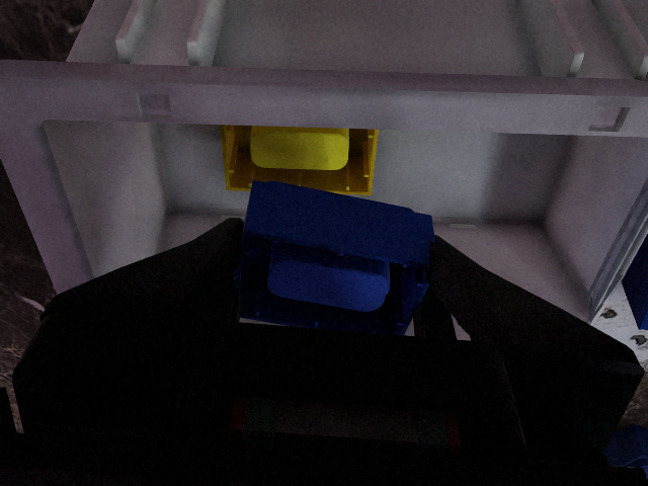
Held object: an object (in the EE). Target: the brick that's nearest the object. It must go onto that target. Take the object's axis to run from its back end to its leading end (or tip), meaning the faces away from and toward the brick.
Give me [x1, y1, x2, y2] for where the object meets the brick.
[150, 40, 540, 430]
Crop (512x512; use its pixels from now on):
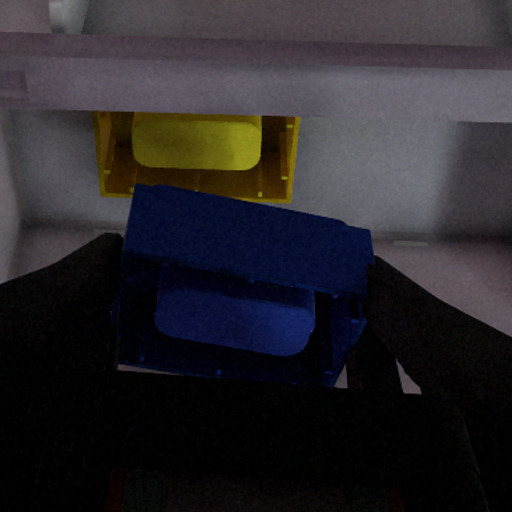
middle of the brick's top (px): (195, 151)
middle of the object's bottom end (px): (237, 247)
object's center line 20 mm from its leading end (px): (234, 316)
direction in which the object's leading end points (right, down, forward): [0.03, -0.69, 0.72]
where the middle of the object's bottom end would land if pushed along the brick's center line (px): (238, 151)
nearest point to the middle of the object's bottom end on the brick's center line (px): (189, 247)
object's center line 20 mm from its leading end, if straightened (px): (236, 321)

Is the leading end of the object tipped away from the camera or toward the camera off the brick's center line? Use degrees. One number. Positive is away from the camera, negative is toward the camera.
4

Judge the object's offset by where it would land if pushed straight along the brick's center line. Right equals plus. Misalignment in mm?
10.1 mm

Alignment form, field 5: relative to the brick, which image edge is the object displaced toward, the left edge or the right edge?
Right edge

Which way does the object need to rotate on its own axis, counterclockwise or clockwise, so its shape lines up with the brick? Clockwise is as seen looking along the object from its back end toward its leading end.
counterclockwise

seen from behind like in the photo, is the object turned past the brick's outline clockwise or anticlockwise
clockwise

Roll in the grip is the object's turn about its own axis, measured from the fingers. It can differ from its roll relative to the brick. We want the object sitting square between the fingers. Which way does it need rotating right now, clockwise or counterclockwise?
It needs rotating counterclockwise, by 8°.

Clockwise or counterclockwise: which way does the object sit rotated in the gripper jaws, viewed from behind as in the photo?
Clockwise

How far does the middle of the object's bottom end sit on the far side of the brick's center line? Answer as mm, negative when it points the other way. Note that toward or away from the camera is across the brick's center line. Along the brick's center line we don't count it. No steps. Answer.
-0.6

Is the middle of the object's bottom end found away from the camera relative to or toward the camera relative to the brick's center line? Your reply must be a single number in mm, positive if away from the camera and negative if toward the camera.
-0.6

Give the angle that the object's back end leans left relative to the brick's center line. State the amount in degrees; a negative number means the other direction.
1
